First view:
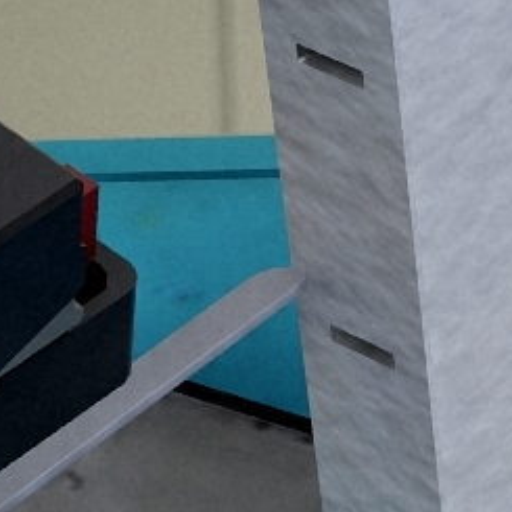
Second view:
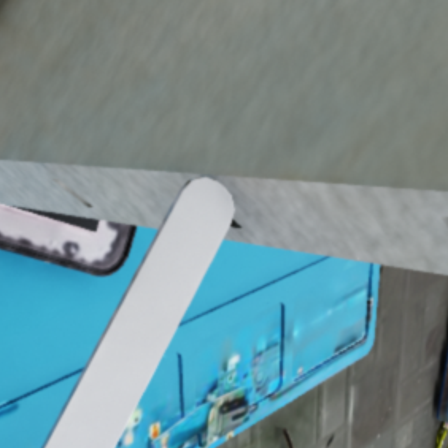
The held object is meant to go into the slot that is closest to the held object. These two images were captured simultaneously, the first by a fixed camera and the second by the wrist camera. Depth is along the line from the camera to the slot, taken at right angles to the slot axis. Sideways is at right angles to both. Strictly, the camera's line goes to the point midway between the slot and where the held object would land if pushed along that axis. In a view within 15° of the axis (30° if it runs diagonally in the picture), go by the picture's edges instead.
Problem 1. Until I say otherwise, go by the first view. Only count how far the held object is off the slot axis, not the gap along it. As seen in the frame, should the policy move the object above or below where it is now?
Below
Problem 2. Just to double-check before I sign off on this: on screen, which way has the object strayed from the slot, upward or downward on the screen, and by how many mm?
Upward, 9.2 mm
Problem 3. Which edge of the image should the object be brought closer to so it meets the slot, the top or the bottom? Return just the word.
bottom
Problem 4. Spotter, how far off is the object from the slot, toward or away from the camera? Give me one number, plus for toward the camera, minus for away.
-0.9 mm
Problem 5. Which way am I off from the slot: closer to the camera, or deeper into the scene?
Deeper into the scene.
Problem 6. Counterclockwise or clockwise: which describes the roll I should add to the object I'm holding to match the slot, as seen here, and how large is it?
Clockwise, 17°.
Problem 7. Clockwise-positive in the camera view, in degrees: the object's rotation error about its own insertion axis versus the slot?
-17°
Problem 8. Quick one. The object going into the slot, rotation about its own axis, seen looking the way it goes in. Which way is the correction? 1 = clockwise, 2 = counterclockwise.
1
